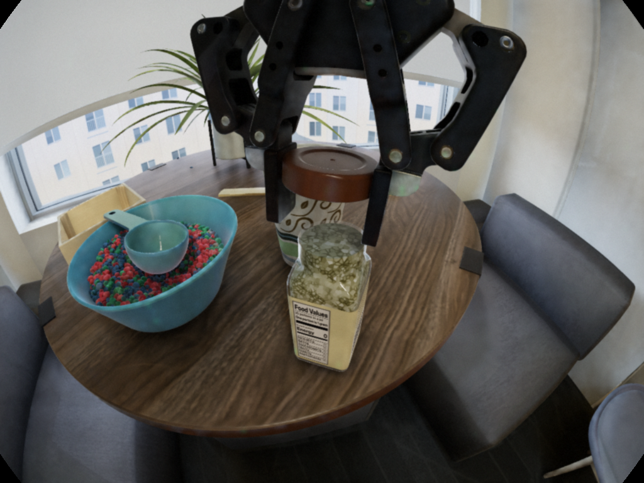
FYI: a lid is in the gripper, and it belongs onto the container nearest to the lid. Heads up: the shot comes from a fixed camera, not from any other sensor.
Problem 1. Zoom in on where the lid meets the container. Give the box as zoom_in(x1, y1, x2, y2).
zoom_in(240, 110, 420, 290)
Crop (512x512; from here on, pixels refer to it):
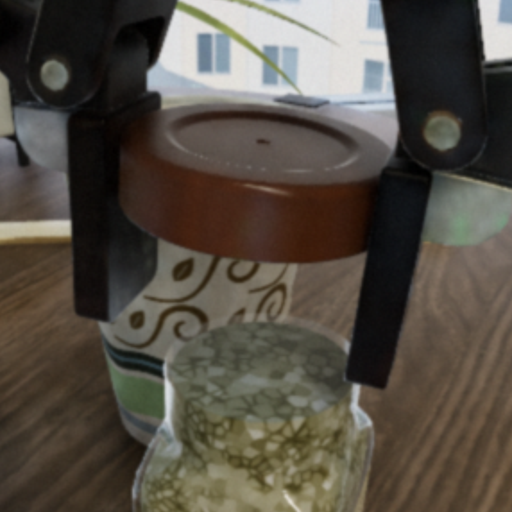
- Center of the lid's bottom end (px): (255, 204)
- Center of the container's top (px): (263, 361)
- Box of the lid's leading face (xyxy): [118, 159, 390, 267]
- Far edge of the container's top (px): (264, 311)
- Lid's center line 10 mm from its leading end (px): (262, 147)
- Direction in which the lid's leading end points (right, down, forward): [-0.09, 0.81, 0.58]
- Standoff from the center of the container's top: 31 mm
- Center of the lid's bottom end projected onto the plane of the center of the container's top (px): (252, 361)
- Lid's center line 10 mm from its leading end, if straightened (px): (257, 146)
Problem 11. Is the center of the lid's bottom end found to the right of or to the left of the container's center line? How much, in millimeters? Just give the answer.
2 mm left
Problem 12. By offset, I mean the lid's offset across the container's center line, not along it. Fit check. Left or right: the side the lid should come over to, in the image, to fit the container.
Right
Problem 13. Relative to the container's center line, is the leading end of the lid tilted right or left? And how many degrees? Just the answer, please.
5° left
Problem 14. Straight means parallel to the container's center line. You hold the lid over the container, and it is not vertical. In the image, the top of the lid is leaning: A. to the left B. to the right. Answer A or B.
B
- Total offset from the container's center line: 2 mm
